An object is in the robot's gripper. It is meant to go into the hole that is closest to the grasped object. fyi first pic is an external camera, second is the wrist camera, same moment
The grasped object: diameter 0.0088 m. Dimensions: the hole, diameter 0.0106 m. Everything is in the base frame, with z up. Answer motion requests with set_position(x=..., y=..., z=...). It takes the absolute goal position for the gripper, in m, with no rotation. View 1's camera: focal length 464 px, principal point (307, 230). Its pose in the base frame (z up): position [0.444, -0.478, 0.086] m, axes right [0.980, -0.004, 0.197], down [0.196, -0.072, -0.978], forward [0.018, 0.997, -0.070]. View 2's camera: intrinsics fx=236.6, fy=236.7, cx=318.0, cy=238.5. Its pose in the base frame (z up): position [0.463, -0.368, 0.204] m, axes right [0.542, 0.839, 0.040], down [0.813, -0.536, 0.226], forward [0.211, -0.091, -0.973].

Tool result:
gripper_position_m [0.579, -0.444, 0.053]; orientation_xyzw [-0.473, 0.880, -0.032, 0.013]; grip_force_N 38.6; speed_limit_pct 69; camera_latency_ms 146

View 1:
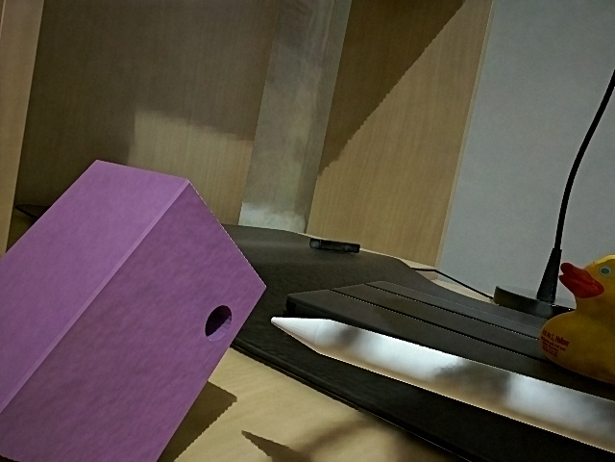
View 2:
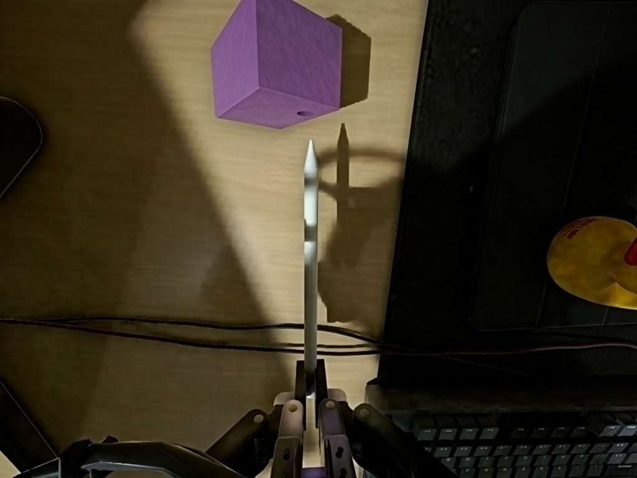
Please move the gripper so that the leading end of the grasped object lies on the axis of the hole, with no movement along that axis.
set_position(x=0.577, y=-0.447, z=0.047)
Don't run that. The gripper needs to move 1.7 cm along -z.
set_position(x=0.579, y=-0.444, z=0.036)
